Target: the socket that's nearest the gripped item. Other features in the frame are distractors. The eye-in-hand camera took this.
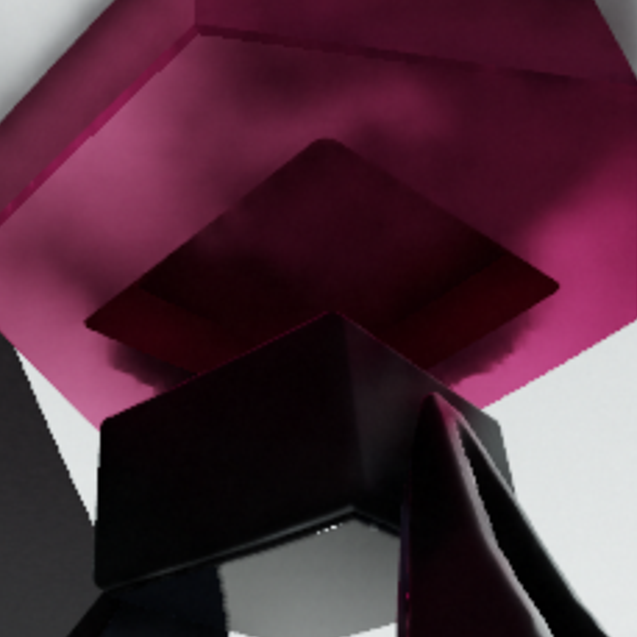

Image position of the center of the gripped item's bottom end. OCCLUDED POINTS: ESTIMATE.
(306, 423)
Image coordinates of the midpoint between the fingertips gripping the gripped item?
(307, 454)
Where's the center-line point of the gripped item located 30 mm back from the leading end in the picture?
(321, 592)
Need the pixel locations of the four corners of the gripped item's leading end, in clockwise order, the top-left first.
(96, 417), (333, 301), (502, 418), (287, 506)
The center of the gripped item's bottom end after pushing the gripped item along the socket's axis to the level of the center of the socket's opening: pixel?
(301, 382)
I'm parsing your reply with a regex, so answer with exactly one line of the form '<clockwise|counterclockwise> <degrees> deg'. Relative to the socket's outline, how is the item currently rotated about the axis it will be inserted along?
clockwise 7.9 deg
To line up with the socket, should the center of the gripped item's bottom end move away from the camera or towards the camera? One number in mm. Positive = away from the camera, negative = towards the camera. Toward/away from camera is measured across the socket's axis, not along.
-21.0
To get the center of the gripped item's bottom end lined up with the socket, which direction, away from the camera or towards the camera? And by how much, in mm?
towards, 21.0 mm
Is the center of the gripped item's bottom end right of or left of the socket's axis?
left
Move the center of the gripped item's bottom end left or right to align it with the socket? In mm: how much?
right, 5.5 mm
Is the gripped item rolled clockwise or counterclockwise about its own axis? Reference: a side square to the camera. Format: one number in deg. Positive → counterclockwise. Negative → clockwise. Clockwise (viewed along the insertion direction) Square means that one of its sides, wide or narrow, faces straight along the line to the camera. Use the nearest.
35.1
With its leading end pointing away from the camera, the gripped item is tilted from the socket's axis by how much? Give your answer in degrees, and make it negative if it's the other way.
1.2
